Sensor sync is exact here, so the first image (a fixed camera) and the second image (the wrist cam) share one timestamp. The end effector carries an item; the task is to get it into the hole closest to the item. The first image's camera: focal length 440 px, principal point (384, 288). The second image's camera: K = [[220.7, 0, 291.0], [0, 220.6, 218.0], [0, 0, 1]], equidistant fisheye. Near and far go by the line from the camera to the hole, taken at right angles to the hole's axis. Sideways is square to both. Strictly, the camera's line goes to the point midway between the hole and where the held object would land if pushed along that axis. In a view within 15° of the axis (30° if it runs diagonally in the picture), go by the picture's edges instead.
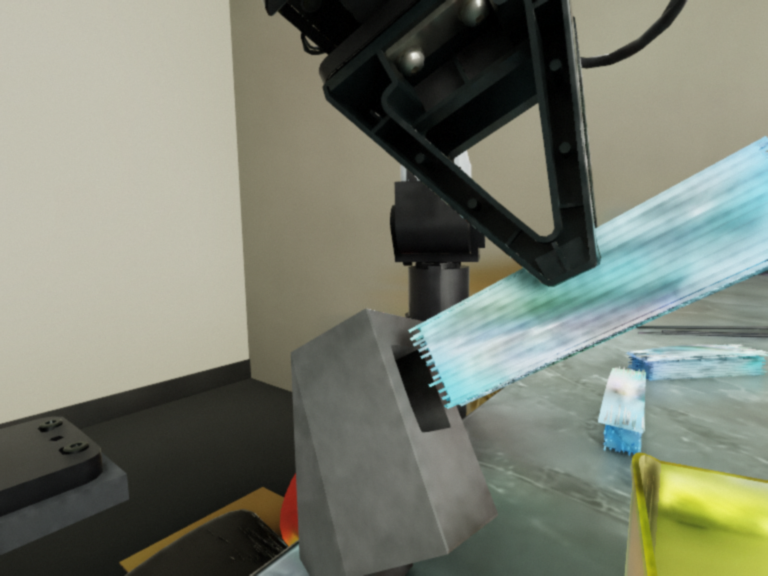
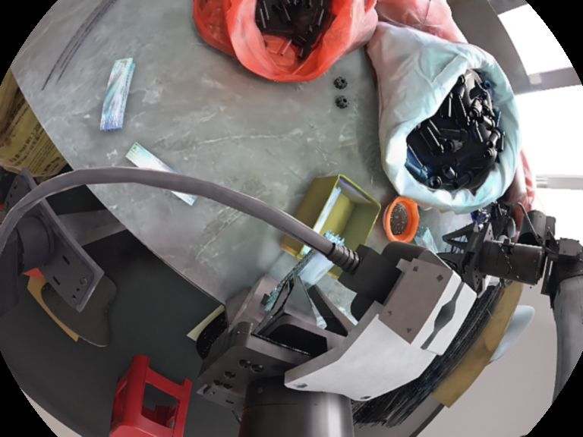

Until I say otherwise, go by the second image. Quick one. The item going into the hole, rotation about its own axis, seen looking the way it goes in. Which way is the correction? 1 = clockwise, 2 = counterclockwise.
1
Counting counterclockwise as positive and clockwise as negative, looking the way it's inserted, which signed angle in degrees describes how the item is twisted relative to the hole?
2.5°
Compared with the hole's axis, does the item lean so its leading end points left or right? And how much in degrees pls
Right, 0.9 deg
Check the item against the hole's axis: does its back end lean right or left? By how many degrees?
Left, 0.9 deg
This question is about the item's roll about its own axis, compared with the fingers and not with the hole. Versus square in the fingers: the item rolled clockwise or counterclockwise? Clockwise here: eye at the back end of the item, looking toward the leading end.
Clockwise
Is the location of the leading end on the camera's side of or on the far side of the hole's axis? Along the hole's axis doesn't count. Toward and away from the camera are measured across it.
Camera's side
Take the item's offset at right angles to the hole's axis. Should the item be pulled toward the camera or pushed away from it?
pushed
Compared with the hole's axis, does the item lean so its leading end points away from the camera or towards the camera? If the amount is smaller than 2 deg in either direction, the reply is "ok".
ok
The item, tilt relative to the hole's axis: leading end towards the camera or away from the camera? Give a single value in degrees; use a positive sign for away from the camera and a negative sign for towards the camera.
1.4
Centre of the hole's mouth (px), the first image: (421, 386)
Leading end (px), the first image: (434, 369)
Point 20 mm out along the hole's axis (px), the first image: (475, 361)
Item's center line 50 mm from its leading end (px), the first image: (590, 293)
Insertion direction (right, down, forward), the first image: [-0.78, 0.47, 0.42]
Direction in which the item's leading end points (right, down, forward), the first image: [-0.78, 0.48, 0.40]
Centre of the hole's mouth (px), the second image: (269, 306)
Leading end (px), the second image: (273, 305)
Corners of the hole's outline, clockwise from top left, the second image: (264, 293), (280, 303), (273, 321), (256, 309)
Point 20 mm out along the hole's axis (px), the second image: (279, 296)
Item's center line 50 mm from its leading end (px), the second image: (301, 277)
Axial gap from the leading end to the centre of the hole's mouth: 7.2 mm
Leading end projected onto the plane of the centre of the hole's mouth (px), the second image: (269, 309)
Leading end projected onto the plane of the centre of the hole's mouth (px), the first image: (415, 378)
